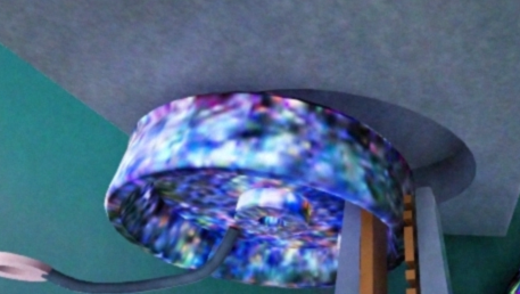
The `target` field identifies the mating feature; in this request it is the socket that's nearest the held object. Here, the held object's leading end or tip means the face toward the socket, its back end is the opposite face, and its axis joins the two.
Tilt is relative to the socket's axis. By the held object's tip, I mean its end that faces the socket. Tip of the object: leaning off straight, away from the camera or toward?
Away

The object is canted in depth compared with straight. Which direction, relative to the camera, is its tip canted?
Away from the camera

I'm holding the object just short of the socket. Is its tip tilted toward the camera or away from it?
Away from the camera.

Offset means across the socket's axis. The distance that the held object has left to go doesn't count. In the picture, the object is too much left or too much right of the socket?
Too much left

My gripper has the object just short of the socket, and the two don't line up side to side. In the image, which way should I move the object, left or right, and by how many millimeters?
Right, 16 mm
